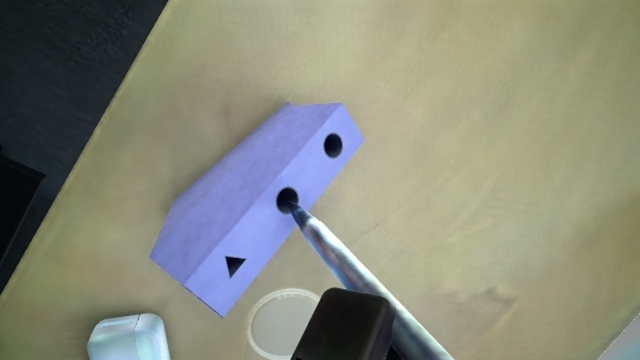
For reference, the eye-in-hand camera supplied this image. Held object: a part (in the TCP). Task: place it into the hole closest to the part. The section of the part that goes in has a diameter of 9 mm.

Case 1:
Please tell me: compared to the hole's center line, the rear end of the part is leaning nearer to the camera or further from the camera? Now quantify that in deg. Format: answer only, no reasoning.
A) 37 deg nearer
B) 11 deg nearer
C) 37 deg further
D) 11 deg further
B
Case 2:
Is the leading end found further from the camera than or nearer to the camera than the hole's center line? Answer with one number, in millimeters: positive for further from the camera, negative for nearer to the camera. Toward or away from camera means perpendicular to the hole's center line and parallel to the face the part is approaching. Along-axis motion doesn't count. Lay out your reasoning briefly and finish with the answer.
Leading end at [287, 201], hole at [287, 200]
Gap along the axis ≈ 1.1 mm
Pushed straight in, it lands at [286, 200]
Its miss has a component of 0.9 px nearer to the camera
Scale that way ≈ 1.83 px/mm
Offset = 0.9 / 1.83 = 0.5 mm
Answer: -0.5
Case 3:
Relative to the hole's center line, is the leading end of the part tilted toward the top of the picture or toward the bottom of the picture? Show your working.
Leading end at [287, 201]
50 mm back along its center line: [336, 256]
If it were straight, that would be at [370, 222]
The difference has a component of 41.3 px toward the bottom of the picture
At about 2.98 px/mm, that's 41.3 / 2.98 = 13.9 mm
Its rear end leans asin(13.9 / 50) = 16° that way, so its leading end points toward the top of the picture
Answer: Up
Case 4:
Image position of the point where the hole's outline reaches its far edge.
[297, 203]
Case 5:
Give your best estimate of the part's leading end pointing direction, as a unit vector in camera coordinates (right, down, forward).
[-0.39, -0.32, 0.86]
